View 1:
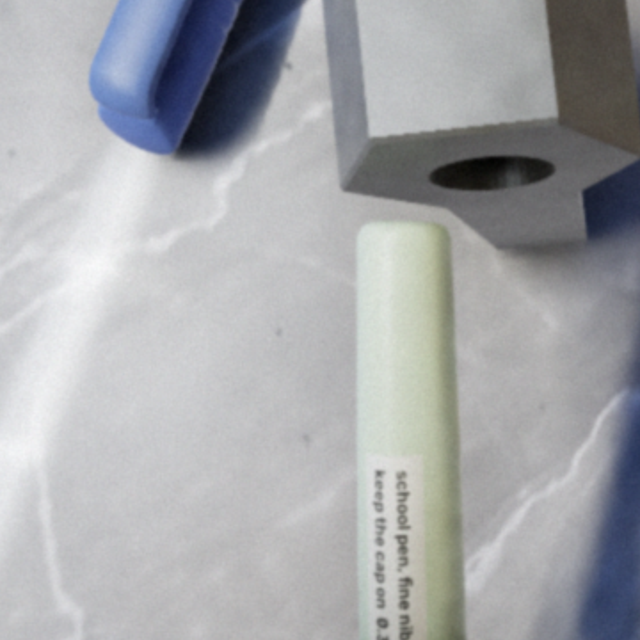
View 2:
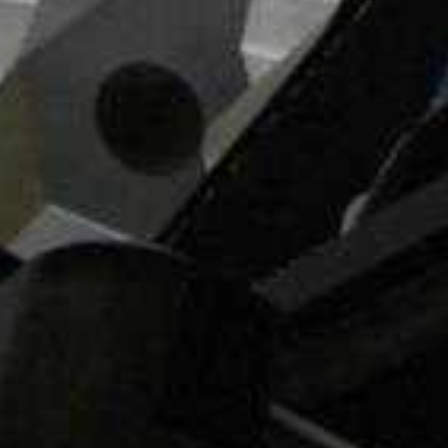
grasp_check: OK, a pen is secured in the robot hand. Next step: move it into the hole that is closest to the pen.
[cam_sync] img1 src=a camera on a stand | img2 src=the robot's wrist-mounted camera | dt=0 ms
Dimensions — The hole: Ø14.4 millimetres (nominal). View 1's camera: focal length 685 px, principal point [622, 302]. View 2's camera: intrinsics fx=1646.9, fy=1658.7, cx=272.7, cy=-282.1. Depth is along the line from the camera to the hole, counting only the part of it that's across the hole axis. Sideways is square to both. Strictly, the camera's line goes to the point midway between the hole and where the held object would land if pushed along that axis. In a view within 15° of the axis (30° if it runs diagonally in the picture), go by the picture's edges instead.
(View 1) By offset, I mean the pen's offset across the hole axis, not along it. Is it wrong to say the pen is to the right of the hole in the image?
Yes
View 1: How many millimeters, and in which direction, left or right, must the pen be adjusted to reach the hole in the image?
10.0 mm, right
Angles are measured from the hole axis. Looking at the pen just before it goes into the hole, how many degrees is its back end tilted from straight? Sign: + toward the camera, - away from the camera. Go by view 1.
-10.5°
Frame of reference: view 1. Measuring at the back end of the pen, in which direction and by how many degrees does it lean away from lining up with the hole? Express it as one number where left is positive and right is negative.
+4.9°
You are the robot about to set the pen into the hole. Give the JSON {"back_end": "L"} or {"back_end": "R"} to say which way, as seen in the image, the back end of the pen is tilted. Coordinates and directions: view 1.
{"back_end": "L"}
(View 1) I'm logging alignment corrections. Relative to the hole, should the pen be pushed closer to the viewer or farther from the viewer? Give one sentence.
It should be pushed farther from the viewer.
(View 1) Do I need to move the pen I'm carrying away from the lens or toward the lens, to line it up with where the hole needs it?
I need to move it away from the lens.
